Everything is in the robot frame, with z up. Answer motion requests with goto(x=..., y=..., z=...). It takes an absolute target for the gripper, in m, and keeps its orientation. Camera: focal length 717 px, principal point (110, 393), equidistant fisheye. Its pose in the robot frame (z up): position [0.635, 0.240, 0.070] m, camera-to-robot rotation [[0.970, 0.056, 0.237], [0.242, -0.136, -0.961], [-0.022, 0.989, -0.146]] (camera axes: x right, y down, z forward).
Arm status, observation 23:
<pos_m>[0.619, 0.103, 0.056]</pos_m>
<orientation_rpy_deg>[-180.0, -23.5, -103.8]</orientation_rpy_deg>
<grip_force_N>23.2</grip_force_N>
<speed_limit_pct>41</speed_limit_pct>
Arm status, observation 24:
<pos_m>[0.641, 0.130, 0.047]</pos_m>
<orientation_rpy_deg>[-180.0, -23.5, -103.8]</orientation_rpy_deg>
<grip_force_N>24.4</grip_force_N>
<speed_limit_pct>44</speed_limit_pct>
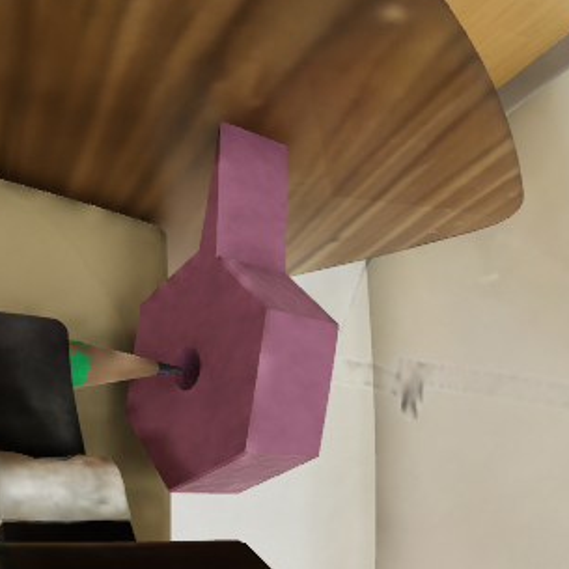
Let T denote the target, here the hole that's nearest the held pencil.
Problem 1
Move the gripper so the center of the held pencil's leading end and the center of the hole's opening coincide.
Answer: goto(x=0.642, y=0.129, z=0.047)
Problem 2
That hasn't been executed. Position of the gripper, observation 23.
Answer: [0.619, 0.103, 0.056]
